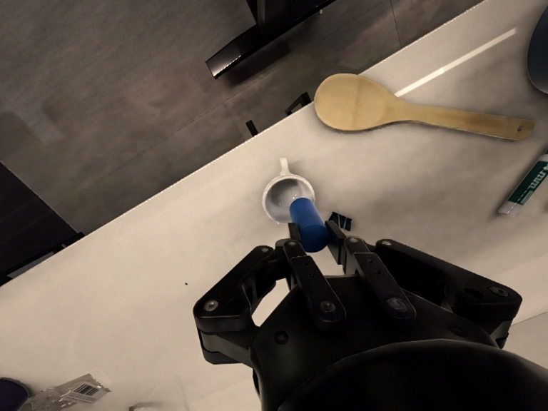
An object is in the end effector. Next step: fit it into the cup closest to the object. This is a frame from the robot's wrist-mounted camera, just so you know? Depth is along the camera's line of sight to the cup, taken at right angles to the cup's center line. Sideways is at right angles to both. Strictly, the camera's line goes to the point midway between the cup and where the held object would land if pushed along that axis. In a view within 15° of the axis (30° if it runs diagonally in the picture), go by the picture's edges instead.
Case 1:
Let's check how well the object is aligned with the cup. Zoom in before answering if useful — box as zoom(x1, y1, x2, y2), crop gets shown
zoom(240, 150, 360, 270)
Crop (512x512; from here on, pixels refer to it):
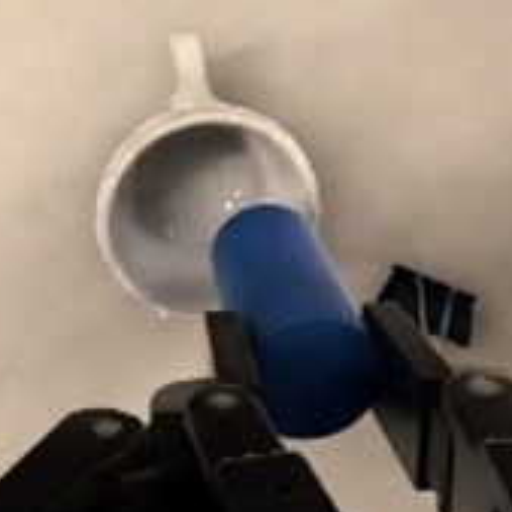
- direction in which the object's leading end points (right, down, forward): [-0.02, -0.40, 0.92]
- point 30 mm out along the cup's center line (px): (228, 266)
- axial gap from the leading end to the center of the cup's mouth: 8.0 mm
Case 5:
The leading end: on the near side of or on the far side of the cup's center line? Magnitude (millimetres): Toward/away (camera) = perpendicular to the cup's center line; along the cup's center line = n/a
far side, 11.2 mm
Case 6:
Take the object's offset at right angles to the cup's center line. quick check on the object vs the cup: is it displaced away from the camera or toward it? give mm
away from the camera, 11.2 mm
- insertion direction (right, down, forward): [-0.06, -0.35, 0.94]
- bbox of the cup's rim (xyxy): [109, 124, 311, 316]
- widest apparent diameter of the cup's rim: 204 px
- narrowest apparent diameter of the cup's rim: 188 px
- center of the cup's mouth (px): (211, 224)
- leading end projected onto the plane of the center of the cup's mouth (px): (258, 243)
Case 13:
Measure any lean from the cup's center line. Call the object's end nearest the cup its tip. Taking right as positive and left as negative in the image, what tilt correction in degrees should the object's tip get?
-3.7°
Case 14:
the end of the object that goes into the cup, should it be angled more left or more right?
left
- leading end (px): (263, 253)
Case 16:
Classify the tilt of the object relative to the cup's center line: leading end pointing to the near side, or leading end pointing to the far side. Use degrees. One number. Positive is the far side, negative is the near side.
-1.9
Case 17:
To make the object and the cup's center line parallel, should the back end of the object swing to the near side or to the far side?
near side
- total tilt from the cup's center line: 4.1 degrees
